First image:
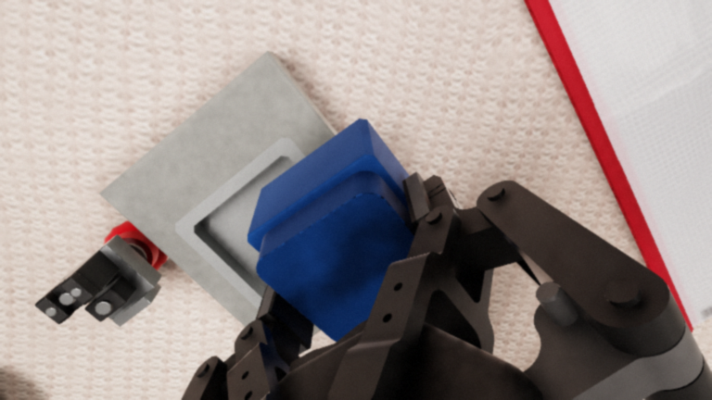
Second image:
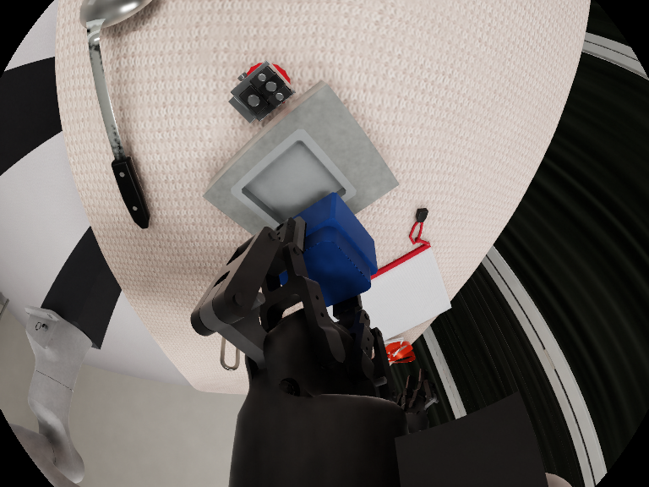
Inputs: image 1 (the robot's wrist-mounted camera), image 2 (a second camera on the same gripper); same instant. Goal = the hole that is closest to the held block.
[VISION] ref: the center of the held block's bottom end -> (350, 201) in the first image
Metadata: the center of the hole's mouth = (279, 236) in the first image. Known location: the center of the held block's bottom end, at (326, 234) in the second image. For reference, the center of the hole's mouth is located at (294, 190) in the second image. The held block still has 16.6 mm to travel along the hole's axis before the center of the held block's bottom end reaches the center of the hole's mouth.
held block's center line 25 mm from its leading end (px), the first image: (352, 232)
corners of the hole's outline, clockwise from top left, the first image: (190, 228), (284, 152), (364, 244), (275, 310)
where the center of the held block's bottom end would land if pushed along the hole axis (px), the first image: (347, 190)
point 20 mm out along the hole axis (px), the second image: (295, 204)
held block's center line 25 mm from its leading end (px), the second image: (323, 254)
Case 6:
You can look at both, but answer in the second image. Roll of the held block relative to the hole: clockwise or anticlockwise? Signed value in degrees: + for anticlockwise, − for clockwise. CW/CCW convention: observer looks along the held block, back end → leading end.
-0.4
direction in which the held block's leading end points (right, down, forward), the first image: [-0.05, -0.51, 0.86]
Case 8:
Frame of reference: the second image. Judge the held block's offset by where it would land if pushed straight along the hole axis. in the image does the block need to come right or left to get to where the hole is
left
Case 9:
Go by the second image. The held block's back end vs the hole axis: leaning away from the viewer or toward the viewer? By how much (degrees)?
4.7° toward
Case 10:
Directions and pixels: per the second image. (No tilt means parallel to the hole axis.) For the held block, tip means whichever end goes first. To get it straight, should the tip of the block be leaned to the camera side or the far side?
Lean it 4.7° to the camera side.
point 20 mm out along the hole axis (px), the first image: (277, 254)
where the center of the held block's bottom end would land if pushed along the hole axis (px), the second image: (323, 222)
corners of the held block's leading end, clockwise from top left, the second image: (276, 227), (335, 189), (375, 241), (319, 269)
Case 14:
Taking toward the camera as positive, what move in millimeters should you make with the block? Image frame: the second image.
37.0 mm
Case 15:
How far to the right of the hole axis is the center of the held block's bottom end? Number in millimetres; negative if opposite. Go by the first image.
34.8
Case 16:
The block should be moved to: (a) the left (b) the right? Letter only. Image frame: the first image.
a
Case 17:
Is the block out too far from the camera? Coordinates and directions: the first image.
No
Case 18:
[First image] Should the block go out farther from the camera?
Yes
